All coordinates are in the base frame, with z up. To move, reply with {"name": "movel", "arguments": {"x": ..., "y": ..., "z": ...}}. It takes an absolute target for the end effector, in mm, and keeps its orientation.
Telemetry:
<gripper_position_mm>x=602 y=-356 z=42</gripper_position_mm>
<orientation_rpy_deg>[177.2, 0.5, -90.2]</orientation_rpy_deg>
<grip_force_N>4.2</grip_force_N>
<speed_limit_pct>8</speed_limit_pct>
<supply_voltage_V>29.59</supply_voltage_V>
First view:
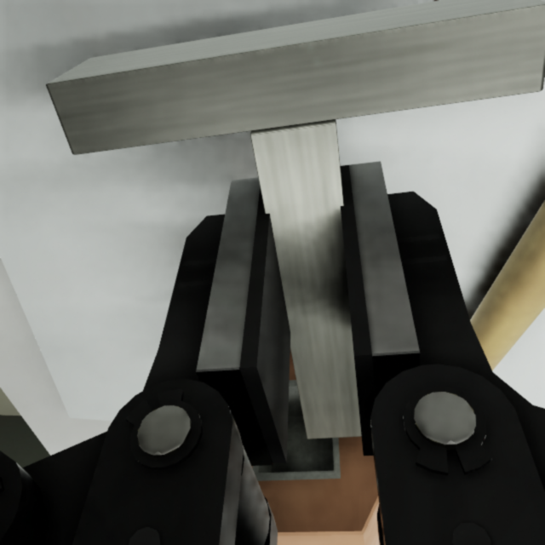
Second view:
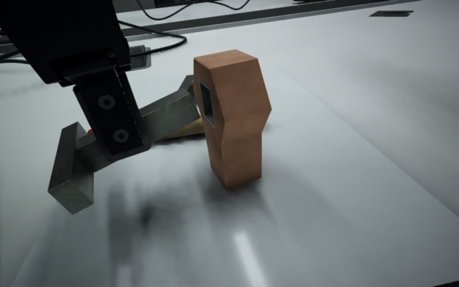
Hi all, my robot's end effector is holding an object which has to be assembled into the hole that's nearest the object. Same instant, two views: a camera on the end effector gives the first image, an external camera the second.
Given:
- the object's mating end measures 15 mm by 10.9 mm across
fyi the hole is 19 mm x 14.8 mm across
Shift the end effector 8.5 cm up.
{"name": "movel", "arguments": {"x": 602, "y": -356, "z": 127}}
